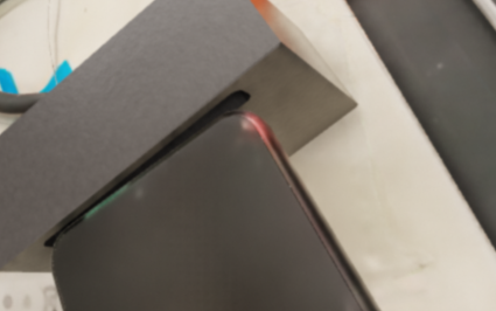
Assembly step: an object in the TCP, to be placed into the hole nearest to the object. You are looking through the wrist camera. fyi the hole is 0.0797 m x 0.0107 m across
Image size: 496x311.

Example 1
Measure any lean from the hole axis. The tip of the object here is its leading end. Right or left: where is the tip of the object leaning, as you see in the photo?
right

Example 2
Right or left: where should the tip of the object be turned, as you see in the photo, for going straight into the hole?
left

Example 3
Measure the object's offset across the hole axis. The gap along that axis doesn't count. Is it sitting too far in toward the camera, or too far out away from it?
Too far in toward the camera

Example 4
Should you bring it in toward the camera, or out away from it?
Out away from it

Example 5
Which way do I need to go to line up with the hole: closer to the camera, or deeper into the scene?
Deeper into the scene.

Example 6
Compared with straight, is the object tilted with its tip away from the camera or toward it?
It's tilted with its tip away from the camera.

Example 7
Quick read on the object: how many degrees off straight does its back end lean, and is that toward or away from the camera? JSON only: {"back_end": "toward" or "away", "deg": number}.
{"back_end": "toward", "deg": 5}

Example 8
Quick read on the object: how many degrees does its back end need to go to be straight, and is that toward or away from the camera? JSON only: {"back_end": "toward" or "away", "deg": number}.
{"back_end": "away", "deg": 5}

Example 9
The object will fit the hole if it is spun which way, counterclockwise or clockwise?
counterclockwise

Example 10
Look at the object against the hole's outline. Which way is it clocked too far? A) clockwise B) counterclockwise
A

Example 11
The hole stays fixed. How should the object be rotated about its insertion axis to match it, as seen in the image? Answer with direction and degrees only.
counterclockwise 2 degrees
